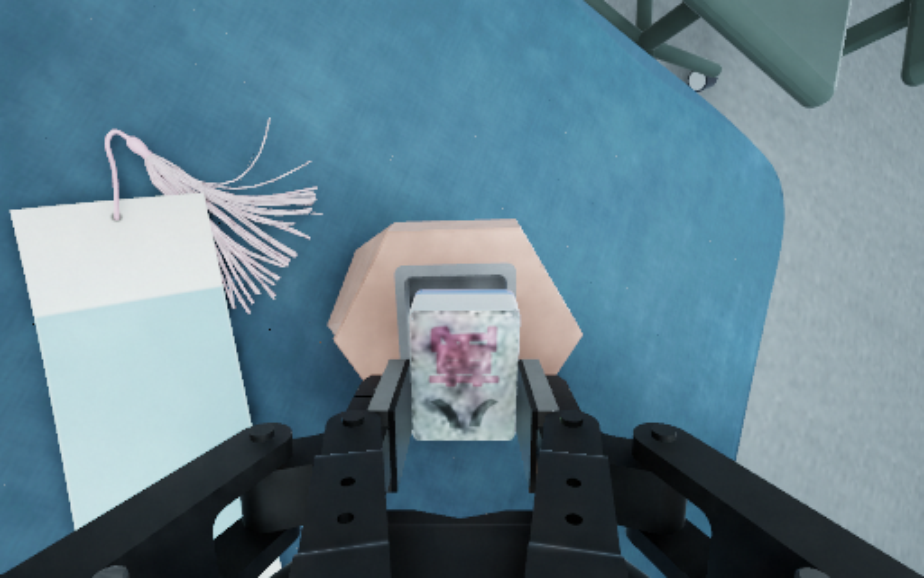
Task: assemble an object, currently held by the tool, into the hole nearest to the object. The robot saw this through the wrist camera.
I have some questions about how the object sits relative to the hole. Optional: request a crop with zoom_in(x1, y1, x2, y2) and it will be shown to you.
zoom_in(350, 230, 600, 480)
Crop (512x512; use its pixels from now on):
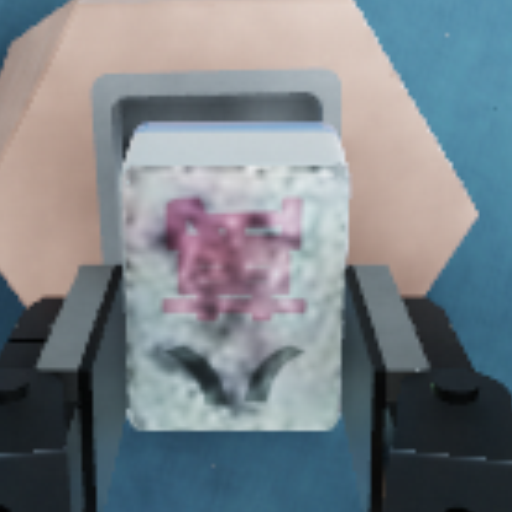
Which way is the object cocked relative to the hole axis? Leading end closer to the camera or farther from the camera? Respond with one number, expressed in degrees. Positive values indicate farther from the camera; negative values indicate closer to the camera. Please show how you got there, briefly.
Leading end at [235, 246]
20 mm back along its center line: [234, 301]
If it were straight, that would be at [233, 302]
The difference has a component of 0.9 px closer to the camera
At about 6.16 px/mm, that's 0.9 / 6.16 = 0.1 mm
Its back end leans asin(0.1 / 20) = 0° that way
Answer: 0
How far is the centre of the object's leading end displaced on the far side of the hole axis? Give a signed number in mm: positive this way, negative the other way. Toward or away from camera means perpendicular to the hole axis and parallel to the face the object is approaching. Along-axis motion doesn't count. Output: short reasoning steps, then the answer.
Leading end at [235, 246], hole at [220, 220]
Gap along the axis ≈ 22.3 mm
Pushed straight in, it lands at [236, 198]
Its miss has a component of 23.2 px closer to the camera
Scale that way ≈ 4.99 px/mm
Offset = 23.2 / 4.99 = 4.6 mm
Answer: -4.6
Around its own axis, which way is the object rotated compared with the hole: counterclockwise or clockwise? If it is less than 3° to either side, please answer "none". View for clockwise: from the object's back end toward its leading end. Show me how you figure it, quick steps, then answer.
Across its leading end, its midline runs from [136, 246] to [333, 247]
Matched to the hole, that would run from [136, 249] to [333, 244]
So it's rolled about 2° clockwise
Answer: none
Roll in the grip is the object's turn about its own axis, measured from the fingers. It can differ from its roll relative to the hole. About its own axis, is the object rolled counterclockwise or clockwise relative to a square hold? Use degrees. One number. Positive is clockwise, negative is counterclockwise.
0
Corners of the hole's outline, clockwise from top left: [109, 96], [322, 91], [322, 336], [125, 339]
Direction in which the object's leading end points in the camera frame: [0.01, -0.28, 0.96]
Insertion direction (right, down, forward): [0.02, -0.29, 0.96]
